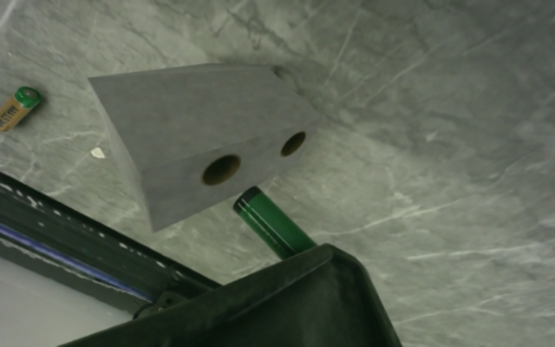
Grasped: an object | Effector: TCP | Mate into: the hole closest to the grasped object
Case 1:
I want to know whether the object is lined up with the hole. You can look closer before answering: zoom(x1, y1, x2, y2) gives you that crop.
zoom(180, 120, 330, 270)
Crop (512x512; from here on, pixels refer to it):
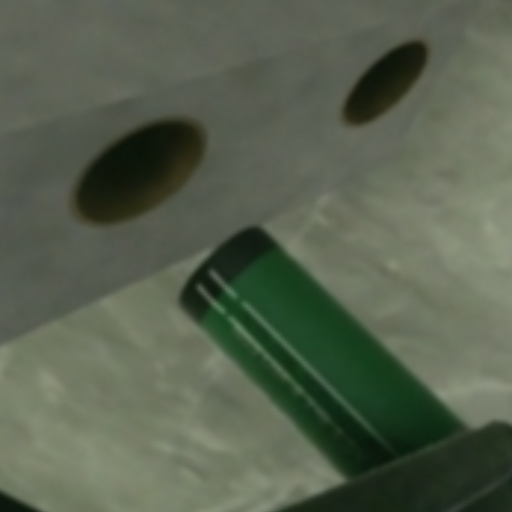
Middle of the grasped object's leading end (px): (216, 262)
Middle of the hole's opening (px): (141, 173)
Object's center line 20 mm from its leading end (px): (382, 428)
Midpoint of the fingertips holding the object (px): (386, 464)
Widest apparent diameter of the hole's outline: 144 px
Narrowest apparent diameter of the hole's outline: 71 px
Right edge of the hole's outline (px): (199, 133)
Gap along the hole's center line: 7.5 mm
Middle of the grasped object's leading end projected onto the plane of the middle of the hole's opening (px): (170, 202)

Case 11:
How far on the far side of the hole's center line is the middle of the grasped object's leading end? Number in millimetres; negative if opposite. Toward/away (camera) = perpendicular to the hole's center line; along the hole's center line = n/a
7.2

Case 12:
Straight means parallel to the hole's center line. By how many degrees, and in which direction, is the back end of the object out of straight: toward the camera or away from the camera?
6°, away from the camera

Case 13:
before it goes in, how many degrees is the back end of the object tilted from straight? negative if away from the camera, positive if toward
-6°

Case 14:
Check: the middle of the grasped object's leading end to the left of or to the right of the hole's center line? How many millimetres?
Right, 0.5 mm

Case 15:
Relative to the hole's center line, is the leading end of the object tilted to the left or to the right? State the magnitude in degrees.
Left, 8°

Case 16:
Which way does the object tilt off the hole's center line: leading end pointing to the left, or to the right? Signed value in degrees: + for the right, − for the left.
-8
